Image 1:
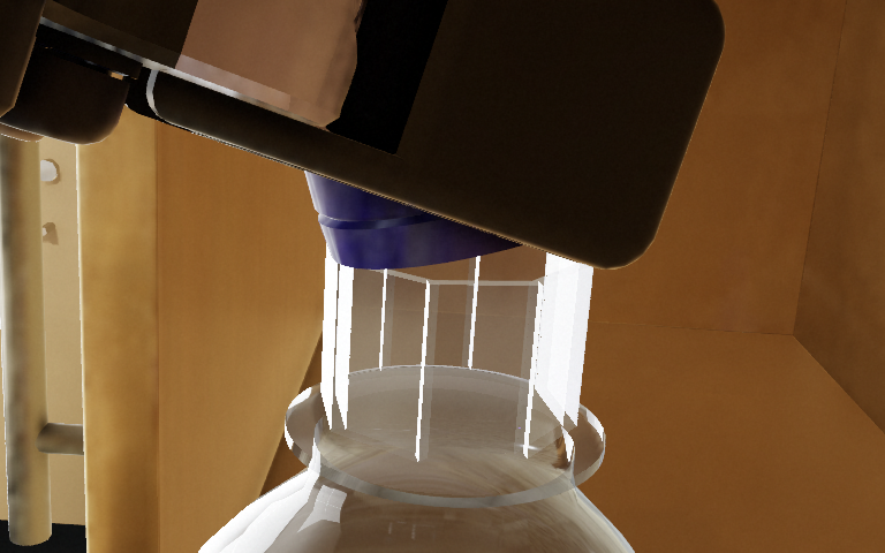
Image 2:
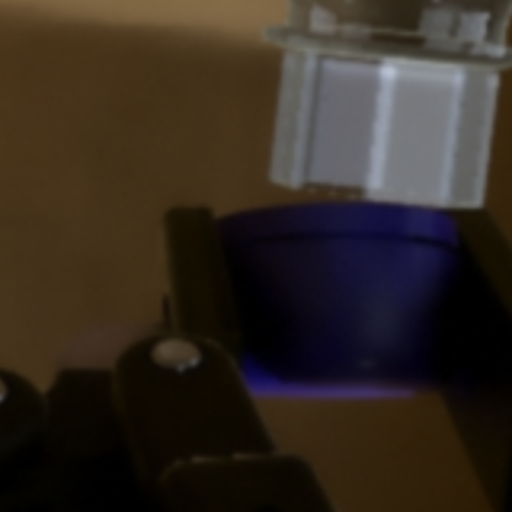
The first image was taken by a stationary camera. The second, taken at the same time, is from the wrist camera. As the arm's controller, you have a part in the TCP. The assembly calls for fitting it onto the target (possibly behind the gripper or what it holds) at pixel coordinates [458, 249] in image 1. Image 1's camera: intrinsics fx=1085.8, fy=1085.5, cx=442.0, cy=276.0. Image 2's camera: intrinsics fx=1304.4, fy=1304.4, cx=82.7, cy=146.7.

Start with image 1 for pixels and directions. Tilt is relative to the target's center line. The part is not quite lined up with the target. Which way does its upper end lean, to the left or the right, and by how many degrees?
To the left, 18°
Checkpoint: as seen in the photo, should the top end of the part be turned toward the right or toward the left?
right
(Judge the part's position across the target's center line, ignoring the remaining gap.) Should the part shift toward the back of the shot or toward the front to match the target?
Toward the back
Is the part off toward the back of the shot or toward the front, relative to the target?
Toward the front
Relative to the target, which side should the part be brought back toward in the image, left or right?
Left
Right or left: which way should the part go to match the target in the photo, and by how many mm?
Left, 3 mm
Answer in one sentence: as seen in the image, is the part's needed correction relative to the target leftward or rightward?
Its needed correction is leftward.
